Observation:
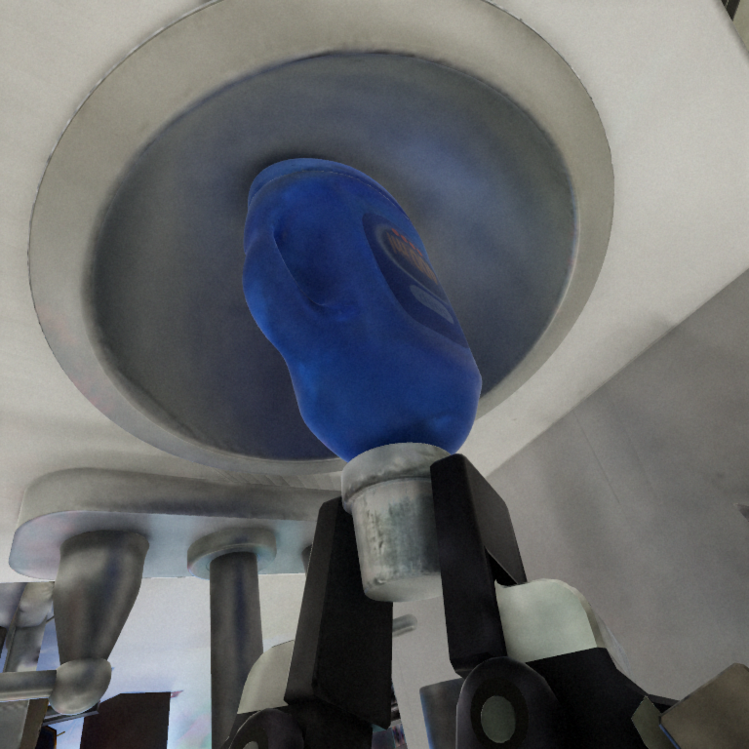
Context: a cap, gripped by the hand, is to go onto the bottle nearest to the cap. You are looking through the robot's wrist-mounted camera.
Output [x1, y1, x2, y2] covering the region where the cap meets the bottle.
[230, 390, 480, 640]
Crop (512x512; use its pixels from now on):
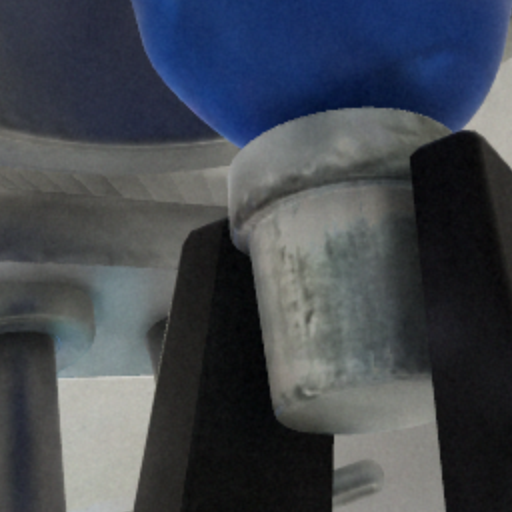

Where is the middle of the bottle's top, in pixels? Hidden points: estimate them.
[368, 145]

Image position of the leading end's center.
[344, 167]

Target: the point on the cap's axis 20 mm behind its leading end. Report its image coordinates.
[371, 359]

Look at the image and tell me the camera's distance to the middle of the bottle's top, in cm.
10.4 cm

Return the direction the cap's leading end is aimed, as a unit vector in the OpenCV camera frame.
[-0.09, -0.76, 0.64]

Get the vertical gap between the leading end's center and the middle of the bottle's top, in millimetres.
3.0 mm

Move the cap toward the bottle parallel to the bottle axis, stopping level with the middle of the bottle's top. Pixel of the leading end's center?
[337, 144]

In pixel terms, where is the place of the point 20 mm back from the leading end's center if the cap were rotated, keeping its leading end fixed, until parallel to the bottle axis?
[403, 350]

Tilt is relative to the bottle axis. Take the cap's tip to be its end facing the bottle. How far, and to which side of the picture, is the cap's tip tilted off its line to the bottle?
9.1° to the right

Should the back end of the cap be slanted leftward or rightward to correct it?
It should be slanted rightward.

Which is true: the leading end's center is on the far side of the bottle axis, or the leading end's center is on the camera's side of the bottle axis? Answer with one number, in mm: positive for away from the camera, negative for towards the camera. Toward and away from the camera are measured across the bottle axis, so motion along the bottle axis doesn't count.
-2.5
